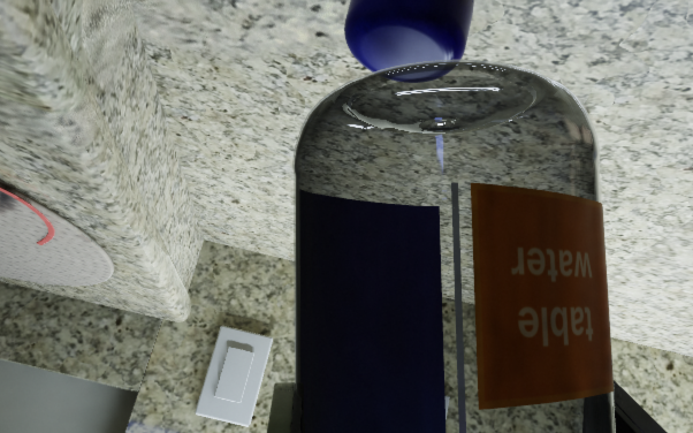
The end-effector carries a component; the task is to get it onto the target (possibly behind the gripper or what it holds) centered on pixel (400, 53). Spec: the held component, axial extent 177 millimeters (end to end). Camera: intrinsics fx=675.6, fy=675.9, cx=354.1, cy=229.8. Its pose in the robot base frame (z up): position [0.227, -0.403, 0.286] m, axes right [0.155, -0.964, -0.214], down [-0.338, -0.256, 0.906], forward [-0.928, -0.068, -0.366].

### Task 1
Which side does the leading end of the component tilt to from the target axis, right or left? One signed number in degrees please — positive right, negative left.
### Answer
-13
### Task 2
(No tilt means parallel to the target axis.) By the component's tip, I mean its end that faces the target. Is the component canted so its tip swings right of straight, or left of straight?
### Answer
Left
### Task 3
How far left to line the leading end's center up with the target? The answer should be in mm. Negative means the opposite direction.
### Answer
11.7
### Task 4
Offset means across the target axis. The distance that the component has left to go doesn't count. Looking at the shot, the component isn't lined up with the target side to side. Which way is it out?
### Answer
Right
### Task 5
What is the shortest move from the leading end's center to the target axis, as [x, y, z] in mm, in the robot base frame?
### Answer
[-3.5, 11.4, 0.0]
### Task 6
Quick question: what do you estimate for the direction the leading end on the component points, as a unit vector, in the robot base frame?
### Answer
[0.22, 0.26, -0.94]
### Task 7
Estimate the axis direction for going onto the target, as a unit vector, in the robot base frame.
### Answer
[0.00, 0.00, -1.00]
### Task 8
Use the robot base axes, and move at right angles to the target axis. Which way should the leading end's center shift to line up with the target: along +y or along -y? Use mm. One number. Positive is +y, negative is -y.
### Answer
11.4
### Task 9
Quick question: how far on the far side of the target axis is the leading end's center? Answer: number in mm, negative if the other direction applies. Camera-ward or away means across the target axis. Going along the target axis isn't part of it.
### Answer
-2.0
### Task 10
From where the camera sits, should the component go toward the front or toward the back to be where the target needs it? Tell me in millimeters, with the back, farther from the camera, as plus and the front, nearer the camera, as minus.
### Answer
+2.0 mm
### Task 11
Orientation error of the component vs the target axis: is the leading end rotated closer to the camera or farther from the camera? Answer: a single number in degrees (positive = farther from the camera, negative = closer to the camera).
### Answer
-15
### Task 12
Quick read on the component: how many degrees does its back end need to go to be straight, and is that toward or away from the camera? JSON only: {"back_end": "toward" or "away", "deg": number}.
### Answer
{"back_end": "toward", "deg": 15}
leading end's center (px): (440, 99)
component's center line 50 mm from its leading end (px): (446, 311)
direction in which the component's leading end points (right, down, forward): [-0.01, -0.99, 0.12]
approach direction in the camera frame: [0.21, -0.91, 0.37]
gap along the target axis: 11.8 mm
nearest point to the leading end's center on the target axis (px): (391, 93)
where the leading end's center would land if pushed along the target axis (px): (448, 58)
